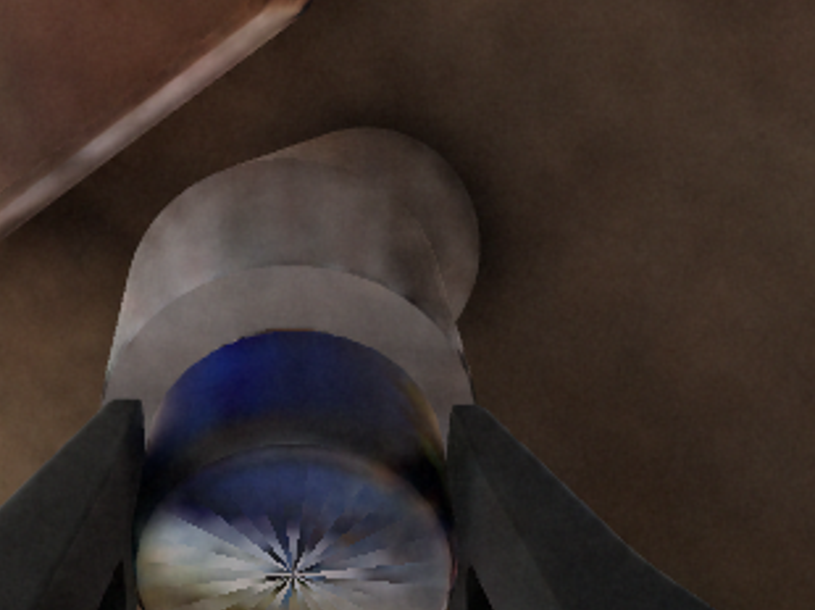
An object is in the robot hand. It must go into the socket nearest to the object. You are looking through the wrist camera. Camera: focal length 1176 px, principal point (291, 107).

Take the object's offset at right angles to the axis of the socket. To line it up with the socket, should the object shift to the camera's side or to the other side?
the other side
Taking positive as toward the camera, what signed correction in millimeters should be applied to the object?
-18 mm
